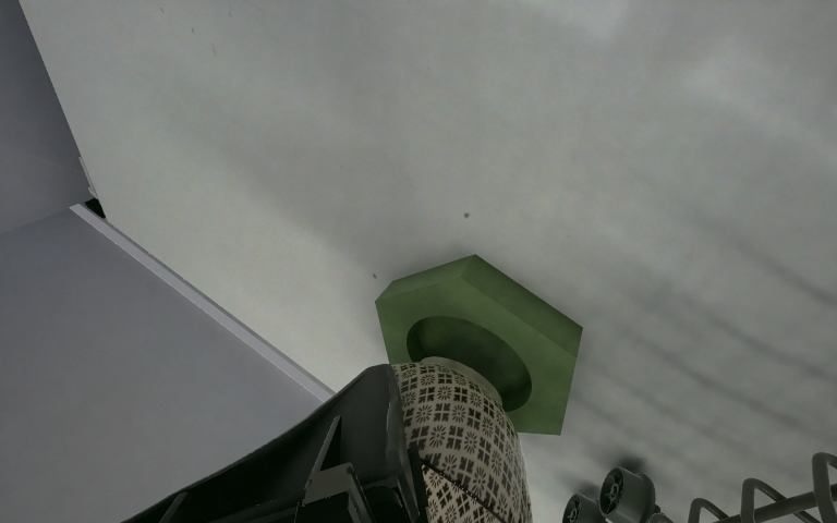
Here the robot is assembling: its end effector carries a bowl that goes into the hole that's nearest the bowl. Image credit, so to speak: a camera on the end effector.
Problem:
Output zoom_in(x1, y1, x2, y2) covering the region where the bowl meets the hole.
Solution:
zoom_in(350, 270, 600, 520)
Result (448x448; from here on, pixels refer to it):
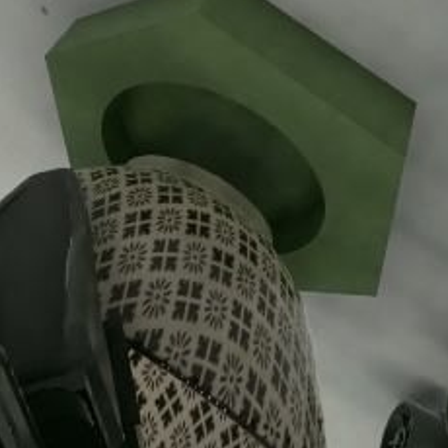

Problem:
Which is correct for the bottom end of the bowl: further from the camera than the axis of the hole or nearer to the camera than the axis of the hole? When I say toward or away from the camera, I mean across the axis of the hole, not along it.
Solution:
further

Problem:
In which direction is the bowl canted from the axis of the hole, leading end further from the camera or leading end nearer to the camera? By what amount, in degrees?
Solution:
nearer, 6 degrees
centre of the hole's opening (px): [204, 173]
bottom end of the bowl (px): [194, 207]
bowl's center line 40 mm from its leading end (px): [140, 323]
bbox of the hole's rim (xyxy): [101, 82, 324, 255]
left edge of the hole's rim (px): [102, 116]
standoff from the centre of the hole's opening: 6.2 mm
